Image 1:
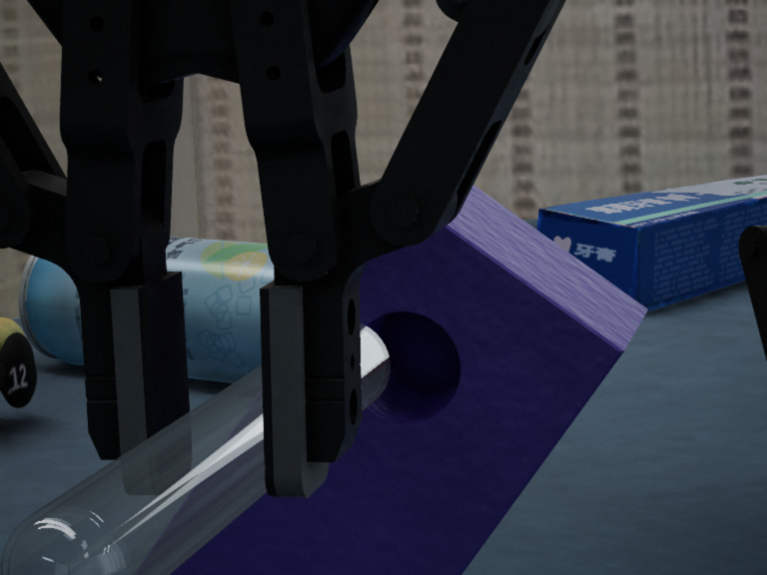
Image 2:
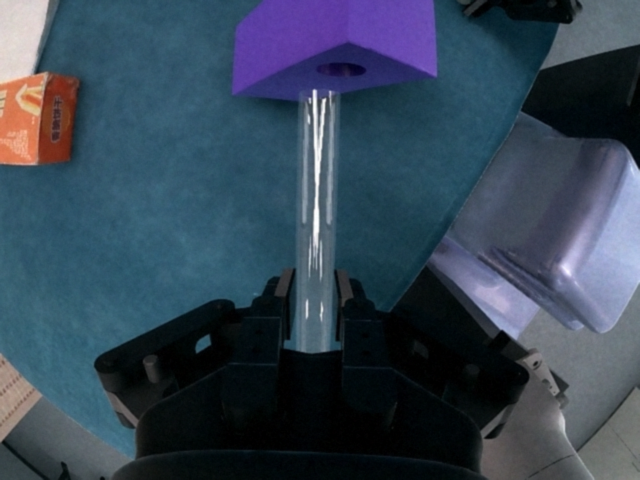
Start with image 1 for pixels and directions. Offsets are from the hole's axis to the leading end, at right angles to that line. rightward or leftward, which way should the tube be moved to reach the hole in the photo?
rightward

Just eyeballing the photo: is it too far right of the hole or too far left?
It's too far left.

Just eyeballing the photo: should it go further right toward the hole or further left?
It should go further right.

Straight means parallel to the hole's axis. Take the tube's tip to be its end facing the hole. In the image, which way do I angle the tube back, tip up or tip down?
Tip up

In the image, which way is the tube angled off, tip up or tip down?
Tip down

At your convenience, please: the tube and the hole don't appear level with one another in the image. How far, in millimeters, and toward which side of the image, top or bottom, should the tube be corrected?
Toward the bottom, 2.8 mm

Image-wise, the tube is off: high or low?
High
